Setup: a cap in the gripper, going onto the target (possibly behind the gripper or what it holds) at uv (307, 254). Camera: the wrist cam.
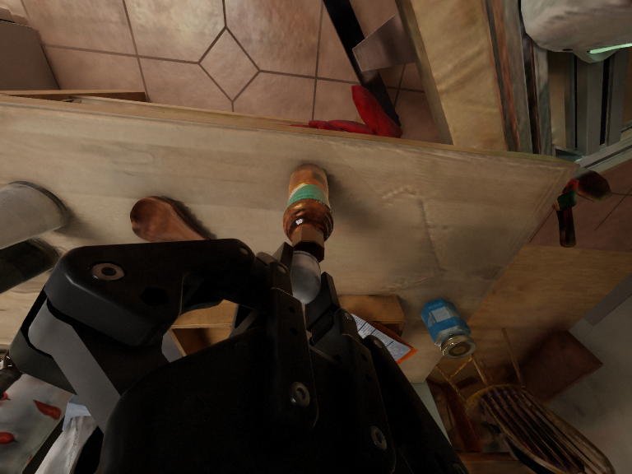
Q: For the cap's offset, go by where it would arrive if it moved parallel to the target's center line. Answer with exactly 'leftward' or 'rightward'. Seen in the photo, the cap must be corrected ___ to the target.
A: rightward
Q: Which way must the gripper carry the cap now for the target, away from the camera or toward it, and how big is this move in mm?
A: Toward the camera, 7 mm.
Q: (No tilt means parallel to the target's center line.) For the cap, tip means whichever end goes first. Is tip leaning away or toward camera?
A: away
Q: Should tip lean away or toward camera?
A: toward
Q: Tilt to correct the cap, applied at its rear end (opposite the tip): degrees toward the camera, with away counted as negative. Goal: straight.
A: -14°
